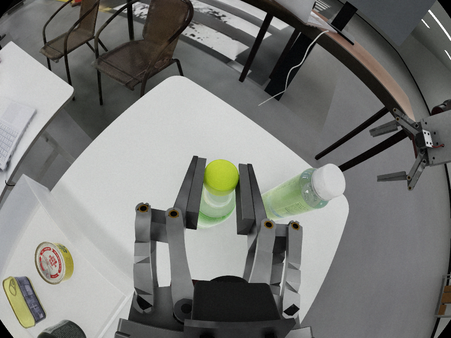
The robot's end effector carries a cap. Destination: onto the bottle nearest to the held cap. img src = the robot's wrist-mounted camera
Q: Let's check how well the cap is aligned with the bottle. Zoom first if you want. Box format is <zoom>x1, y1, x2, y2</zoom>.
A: <zoom>170, 150, 270, 250</zoom>
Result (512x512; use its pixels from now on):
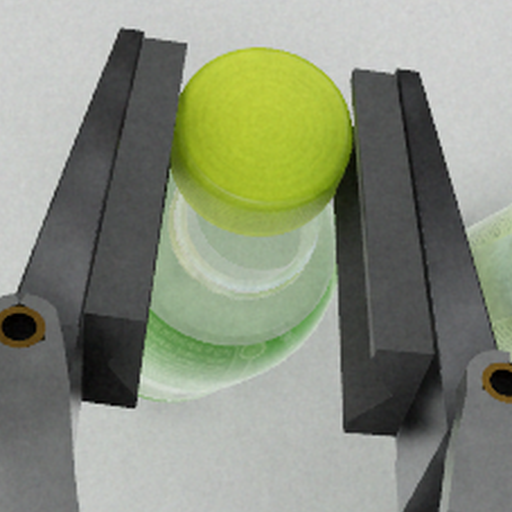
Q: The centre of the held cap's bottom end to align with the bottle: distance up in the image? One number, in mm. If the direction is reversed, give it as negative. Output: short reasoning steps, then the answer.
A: Bottom at (256, 154), bottle at (260, 205)
Gap along the axis ≈ 21.1 mm
Pushed straight on, it lands at (233, 186)
Its miss has a component of 17.4 px up in the image
Scale that way ≈ 4.95 px/mm
Offset = 17.4 / 4.95 = 3.5 mm
Answer: -3.5
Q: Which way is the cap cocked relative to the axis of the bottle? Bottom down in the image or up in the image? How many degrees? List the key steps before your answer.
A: Bottom at (256, 154)
10 mm back along its center line: (263, 130)
If it were straight, that would be at (269, 136)
The difference has a component of 5.9 px up in the image
At about 5.74 px/mm, that's 5.9 / 5.74 = 1.0 mm
Its tail end leans asin(1.0 / 10) = 6° that way, so its bottom points down in the image
Answer: 6° down
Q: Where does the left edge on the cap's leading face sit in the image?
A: (168, 151)
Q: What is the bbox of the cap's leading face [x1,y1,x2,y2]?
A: [168, 77, 341, 237]
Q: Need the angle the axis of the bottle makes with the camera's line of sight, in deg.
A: 19
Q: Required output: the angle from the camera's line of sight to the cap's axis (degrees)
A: 24
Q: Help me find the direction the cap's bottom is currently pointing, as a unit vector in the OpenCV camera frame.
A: [-0.14, 0.45, 0.88]
